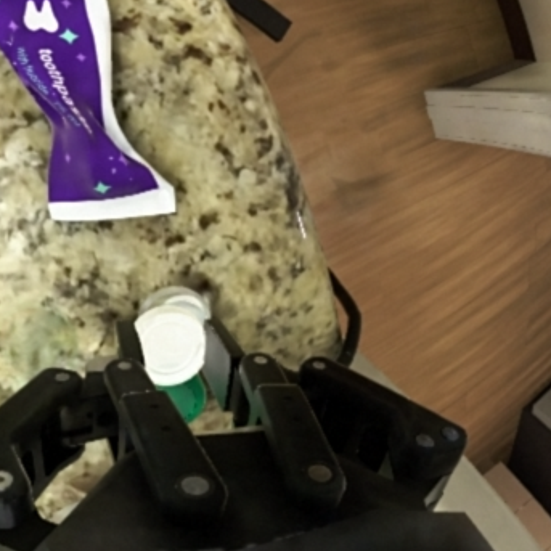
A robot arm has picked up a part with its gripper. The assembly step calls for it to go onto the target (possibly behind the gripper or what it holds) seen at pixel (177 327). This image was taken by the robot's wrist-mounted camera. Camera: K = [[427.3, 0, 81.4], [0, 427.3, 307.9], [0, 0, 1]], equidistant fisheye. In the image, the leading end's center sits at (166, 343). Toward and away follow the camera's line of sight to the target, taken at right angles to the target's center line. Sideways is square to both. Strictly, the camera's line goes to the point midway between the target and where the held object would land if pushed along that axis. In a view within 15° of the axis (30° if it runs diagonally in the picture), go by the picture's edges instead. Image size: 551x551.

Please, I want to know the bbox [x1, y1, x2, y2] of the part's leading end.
[127, 305, 204, 378]
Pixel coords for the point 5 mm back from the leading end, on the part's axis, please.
(168, 347)
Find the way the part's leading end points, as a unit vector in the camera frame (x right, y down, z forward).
[0.02, -0.31, 0.95]
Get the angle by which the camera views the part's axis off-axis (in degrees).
25 degrees
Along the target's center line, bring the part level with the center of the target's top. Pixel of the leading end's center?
(163, 334)
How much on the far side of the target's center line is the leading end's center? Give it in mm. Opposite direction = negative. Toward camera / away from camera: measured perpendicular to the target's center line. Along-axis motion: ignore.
0
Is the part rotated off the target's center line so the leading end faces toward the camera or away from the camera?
Away
